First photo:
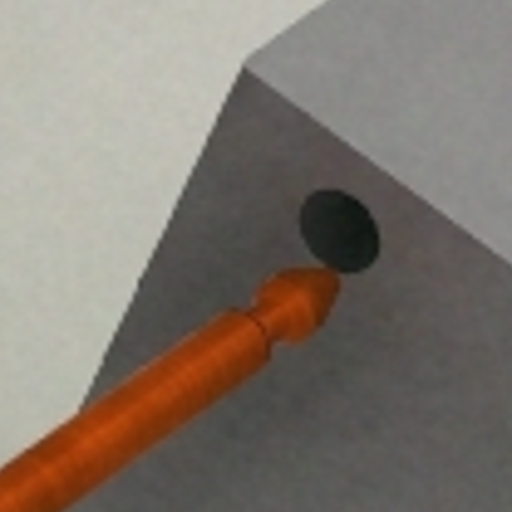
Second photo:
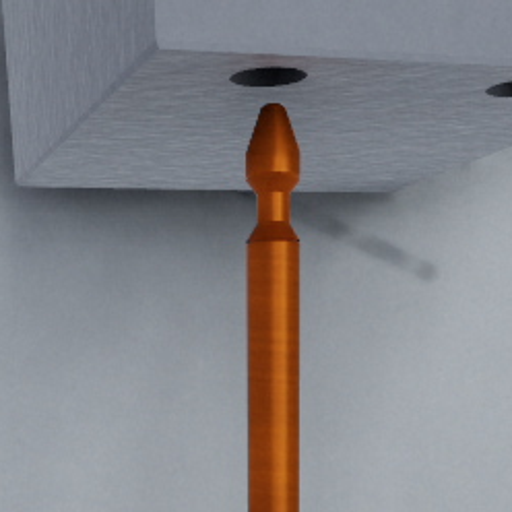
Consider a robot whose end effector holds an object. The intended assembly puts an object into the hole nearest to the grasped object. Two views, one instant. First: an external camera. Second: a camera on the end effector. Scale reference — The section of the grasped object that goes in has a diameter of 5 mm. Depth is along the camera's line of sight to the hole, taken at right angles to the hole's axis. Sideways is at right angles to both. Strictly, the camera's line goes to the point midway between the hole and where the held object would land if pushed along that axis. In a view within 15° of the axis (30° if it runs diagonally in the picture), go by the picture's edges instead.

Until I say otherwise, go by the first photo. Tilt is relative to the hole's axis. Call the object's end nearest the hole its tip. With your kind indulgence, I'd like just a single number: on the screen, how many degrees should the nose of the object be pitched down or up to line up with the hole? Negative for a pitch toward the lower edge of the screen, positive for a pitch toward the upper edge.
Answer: +2°
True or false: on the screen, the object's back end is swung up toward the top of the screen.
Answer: True
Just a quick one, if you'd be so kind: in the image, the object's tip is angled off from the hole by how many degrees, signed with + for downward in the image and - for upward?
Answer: +2°
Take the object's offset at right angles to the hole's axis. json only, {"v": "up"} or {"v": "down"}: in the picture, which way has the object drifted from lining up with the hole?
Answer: {"v": "down"}
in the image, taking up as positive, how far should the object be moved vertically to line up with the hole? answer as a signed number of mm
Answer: +2.3 mm
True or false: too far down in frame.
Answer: True
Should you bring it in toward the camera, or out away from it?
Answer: In toward the camera
